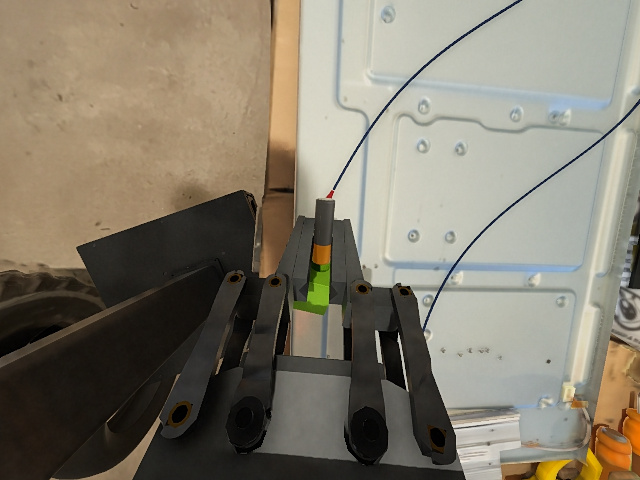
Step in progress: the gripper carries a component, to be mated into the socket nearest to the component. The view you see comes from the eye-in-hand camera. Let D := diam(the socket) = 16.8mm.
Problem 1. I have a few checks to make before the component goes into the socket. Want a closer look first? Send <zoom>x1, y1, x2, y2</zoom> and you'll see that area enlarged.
<zoom>290, 200, 390, 300</zoom>
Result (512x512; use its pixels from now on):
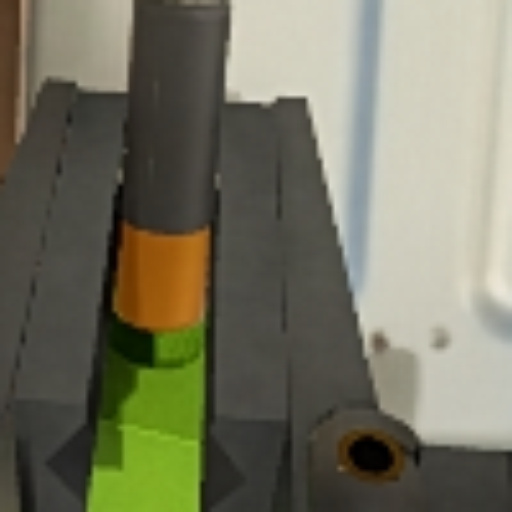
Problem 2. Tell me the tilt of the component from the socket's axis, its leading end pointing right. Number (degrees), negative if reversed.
14
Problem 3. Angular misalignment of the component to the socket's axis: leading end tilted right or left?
Right
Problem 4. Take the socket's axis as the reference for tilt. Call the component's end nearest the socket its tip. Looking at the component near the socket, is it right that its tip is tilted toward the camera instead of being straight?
Yes
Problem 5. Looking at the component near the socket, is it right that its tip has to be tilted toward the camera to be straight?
No
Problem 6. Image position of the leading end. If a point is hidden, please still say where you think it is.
[159, 320]
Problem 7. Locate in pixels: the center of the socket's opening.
[152, 330]
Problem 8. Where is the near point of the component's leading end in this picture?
[150, 338]
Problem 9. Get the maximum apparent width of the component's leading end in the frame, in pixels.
79 px
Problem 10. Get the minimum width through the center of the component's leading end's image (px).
36 px
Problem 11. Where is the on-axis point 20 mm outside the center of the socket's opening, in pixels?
[186, 233]
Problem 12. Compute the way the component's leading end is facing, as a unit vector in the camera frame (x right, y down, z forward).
[-0.06, 0.93, 0.36]
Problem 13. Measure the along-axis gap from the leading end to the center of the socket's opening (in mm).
3 mm
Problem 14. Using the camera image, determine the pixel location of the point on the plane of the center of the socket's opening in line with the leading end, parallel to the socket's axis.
[154, 332]
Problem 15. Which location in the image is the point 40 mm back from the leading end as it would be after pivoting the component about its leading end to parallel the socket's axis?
[235, 106]
